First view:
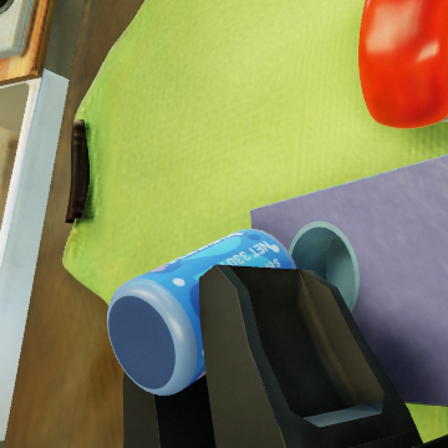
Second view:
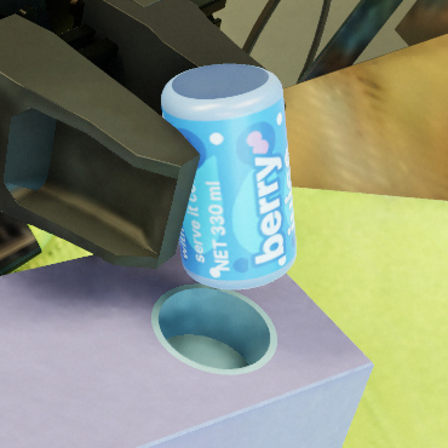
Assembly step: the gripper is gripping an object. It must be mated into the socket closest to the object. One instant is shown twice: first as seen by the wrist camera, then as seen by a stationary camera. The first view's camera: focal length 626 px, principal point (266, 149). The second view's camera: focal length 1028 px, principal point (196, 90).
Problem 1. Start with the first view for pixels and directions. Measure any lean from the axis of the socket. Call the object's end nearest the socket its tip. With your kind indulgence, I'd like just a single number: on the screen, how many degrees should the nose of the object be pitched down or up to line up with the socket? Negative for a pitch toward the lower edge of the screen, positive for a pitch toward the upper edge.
-17°

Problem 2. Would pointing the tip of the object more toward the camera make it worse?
No

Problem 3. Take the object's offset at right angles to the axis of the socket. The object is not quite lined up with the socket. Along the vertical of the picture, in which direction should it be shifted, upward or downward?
Downward

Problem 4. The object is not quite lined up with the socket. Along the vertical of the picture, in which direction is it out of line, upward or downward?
Upward

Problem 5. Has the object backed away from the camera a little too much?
Yes

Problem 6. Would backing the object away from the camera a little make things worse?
Yes
